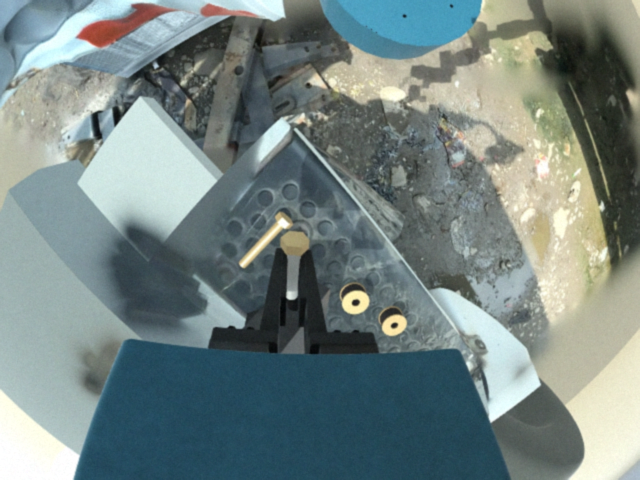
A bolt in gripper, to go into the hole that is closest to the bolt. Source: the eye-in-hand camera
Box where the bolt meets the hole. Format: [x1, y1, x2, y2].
[220, 240, 340, 360]
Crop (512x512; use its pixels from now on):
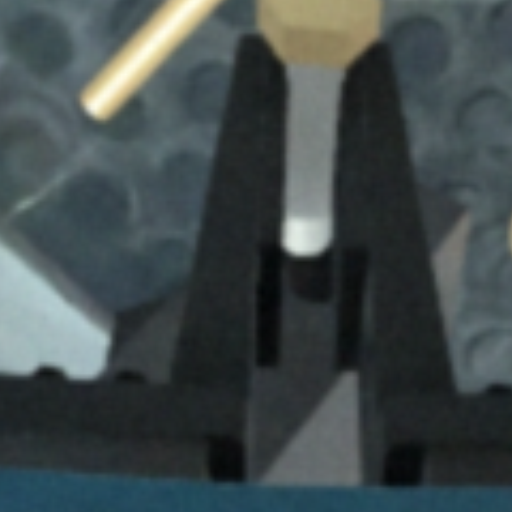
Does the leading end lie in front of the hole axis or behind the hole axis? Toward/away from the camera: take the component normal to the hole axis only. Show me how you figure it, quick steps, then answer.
Leading end at (304, 237), hole at (320, 274)
Gap along the axis ≈ 20.4 mm
Pushed straight in, it lands at (302, 320)
Its miss has a component of 46.7 px toward the viewer
Scale that way ≈ 4.65 px/mm
Offset = 46.7 / 4.65 = 10.0 mm
Answer: In front
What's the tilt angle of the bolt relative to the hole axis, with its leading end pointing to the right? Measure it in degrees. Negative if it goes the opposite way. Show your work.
Leading end at (304, 237)
30 mm back along its center line: (313, 88)
If it were straight, that would be at (309, 89)
The difference has a component of 4.2 px to the right
At about 7.34 px/mm, that's 4.2 / 7.34 = 0.6 mm
Its rear end leans asin(0.6 / 30) = 1° that way, so its leading end points to the left
Answer: -1
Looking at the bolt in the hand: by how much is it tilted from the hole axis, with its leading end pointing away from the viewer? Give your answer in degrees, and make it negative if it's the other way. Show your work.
Leading end at (304, 237)
30 mm back along its center line: (313, 88)
If it were straight, that would be at (309, 89)
The difference has a component of 1.3 px away from the viewer
At about 4.89 px/mm, that's 1.3 / 4.89 = 0.3 mm
Its rear end leans asin(0.3 / 30) = 1° that way, so its leading end points toward the viewer
Answer: -1
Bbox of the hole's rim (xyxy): [282, 246, 357, 303]
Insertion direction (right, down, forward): [-0.09, 0.79, 0.61]
